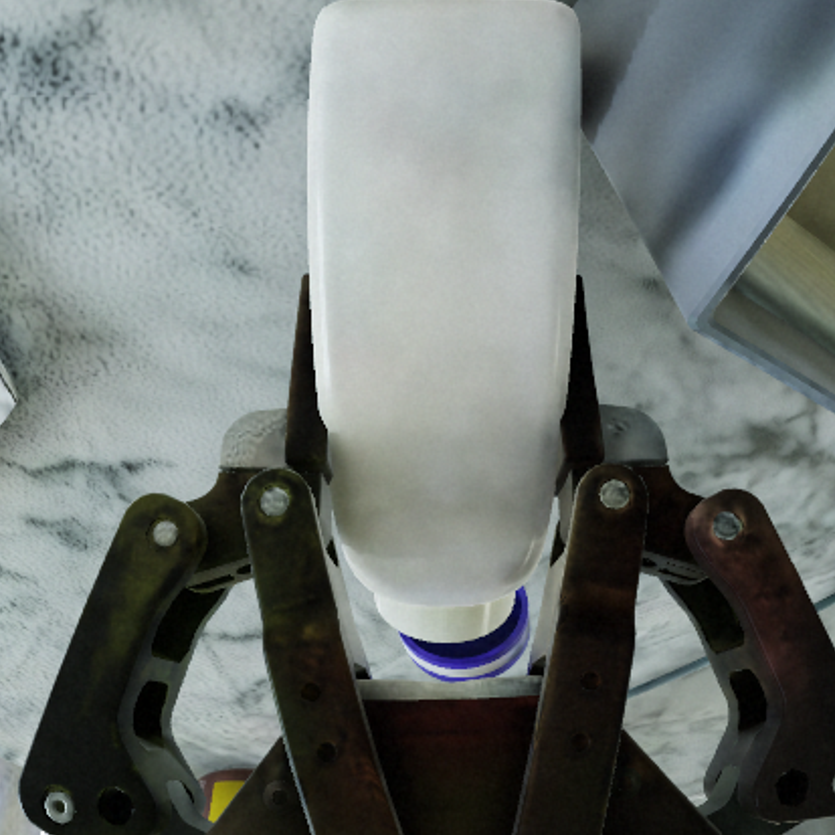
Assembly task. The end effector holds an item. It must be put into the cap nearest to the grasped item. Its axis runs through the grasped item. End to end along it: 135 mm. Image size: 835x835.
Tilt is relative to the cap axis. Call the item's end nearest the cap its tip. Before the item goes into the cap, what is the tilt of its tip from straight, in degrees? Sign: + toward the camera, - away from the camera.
+9.5°
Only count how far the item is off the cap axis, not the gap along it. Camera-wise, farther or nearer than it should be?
Nearer
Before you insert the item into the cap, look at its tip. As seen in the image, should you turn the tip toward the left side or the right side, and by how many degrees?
The right side, 11.3 degrees
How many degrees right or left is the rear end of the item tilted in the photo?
11.3° right.
